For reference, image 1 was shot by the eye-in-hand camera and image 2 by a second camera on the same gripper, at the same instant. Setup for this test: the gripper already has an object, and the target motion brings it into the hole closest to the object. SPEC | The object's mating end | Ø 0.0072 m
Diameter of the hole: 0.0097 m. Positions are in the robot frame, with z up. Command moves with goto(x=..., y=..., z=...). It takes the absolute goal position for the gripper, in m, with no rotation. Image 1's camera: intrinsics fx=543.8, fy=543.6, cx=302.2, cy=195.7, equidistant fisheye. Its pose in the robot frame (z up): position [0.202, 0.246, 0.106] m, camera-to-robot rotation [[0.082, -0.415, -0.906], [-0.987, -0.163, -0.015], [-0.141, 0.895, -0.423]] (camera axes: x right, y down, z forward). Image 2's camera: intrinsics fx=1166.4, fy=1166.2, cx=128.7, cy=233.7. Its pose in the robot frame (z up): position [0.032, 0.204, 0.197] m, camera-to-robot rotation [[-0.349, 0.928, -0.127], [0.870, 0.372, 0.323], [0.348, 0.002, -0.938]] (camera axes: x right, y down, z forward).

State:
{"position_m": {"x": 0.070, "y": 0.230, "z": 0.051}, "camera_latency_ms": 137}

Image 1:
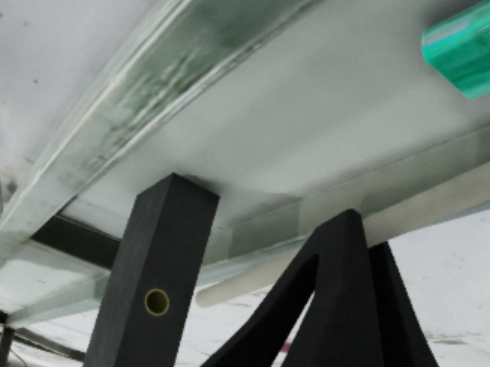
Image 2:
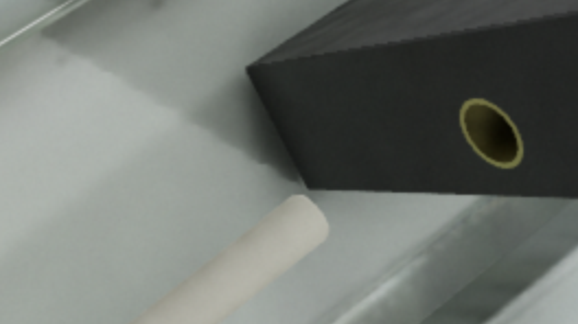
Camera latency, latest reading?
137 ms
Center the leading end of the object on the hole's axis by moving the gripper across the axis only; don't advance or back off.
goto(x=0.073, y=0.234, z=0.051)
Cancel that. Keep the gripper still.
goto(x=0.070, y=0.230, z=0.051)
